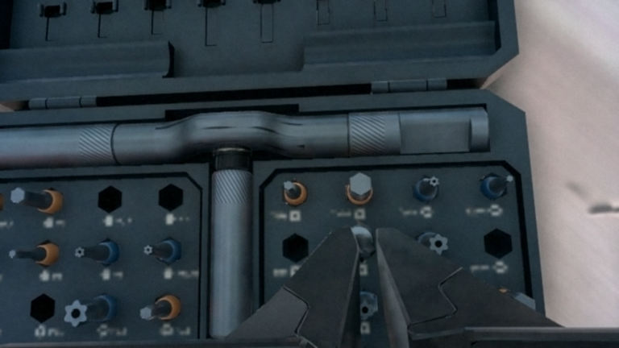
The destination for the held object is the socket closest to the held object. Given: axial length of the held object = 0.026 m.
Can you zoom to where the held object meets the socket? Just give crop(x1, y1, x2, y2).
crop(290, 160, 390, 260)
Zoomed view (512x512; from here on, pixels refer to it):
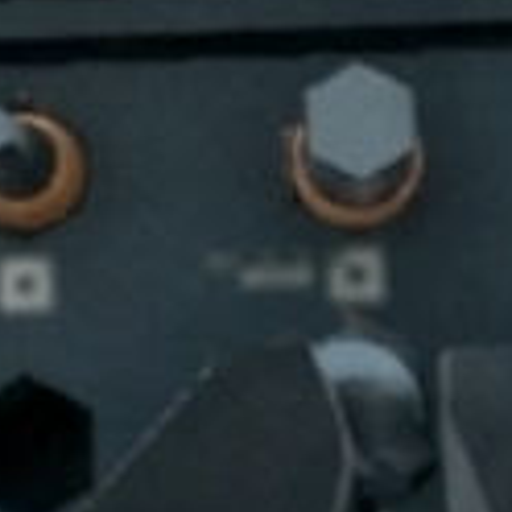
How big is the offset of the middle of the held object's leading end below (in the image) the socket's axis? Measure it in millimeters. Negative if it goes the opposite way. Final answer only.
-2.7
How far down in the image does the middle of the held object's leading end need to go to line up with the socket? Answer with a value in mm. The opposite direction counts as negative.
2.7
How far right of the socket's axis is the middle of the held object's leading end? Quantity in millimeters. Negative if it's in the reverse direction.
-1.6
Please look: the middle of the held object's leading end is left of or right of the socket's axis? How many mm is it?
Left, 1.6 mm
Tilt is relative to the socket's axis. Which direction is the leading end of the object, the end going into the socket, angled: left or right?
left
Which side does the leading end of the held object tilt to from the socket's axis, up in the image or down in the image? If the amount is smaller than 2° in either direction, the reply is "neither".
Up
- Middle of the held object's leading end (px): (336, 376)
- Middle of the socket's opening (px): (366, 441)
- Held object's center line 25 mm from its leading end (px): (382, 480)
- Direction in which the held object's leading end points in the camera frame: [0.02, -0.04, 1.00]
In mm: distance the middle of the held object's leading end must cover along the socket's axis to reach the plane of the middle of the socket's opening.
Hard to tell when looking along the axis: probably 11 to 25 mm. A look from the side would settle it.
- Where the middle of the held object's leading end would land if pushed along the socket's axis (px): (334, 389)
